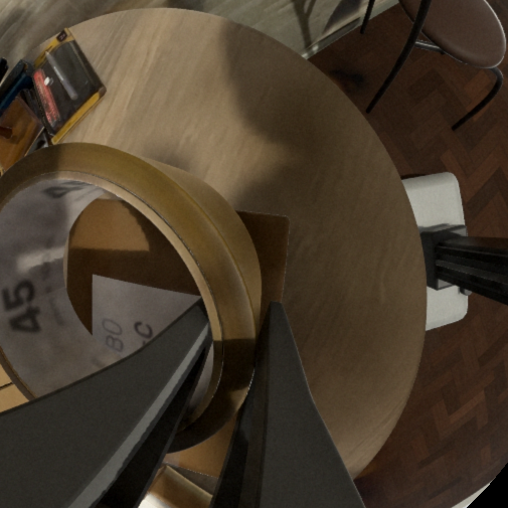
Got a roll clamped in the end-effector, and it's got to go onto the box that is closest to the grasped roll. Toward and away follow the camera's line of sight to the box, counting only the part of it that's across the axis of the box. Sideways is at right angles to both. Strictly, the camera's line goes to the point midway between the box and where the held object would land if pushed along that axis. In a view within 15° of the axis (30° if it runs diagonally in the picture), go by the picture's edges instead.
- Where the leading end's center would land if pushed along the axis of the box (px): (156, 277)
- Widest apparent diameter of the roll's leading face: 229 px
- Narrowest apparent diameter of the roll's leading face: 201 px
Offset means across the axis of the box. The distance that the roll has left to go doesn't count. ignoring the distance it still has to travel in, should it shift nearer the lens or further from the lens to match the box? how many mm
further from the lens, 29.5 mm
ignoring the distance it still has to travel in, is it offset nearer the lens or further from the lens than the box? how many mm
nearer the lens, 29.5 mm
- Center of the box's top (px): (147, 360)
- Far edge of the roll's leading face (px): (72, 330)
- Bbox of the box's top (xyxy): [71, 199, 288, 484]
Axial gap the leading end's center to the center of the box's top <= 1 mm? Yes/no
No
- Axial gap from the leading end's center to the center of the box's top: 15.5 mm
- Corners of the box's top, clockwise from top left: (71, 199), (288, 218), (230, 484), (72, 421)
